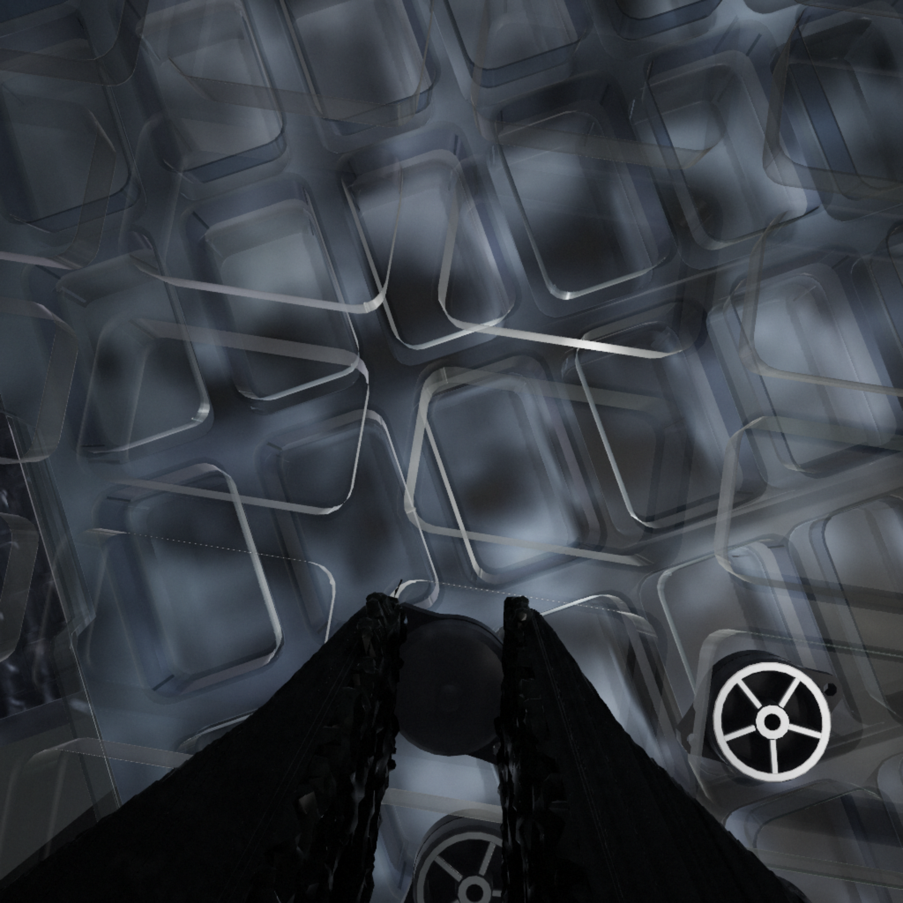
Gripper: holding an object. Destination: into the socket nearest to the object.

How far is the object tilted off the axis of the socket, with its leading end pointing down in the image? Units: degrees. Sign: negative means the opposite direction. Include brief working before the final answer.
Leading end at (450, 679)
10 mm back along its center line: (448, 701)
If it were straight, that would be at (449, 697)
The difference has a component of 4.2 px down in the image
At about 7.74 px/mm, that's 4.2 / 7.74 = 0.5 mm
Its tail end leans asin(0.5 / 10) = 3° that way, so its leading end points up in the image
Answer: -3
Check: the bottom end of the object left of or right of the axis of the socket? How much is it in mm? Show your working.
Leading end at (450, 679), socket at (514, 684)
Gap along the axis ≈ 1.5 mm
Pushed straight in, it lands at (450, 677)
Its miss has a component of 63.8 px left
Scale that way ≈ 6.73 px/mm
Offset = 63.8 / 6.73 = 9.5 mm
Answer: Left, 9.5 mm
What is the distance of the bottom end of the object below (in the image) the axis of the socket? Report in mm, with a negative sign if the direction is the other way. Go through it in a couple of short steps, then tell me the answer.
Leading end at (450, 679), socket at (514, 684)
Gap along the axis ≈ 1.5 mm
Pushed straight in, it lands at (450, 677)
Its miss has a component of 7.7 px up in the image
Scale that way ≈ 6.89 px/mm
Offset = 7.7 / 6.89 = 1.1 mm
Answer: -1.1
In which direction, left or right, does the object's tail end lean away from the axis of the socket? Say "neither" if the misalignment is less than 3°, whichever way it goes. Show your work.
Leading end at (450, 679)
10 mm back along its center line: (448, 701)
If it were straight, that would be at (449, 697)
The difference has a component of 1.1 px left
At about 7.55 px/mm, that's 1.1 / 7.55 = 0.1 mm
Its tail end leans asin(0.1 / 10) = 1° that way, so its leading end points right
Answer: neither
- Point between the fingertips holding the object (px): (452, 635)
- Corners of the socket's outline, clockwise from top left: (388, 573), (666, 617), (643, 799), (359, 753)
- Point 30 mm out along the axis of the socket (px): (537, 754)
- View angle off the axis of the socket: 14°
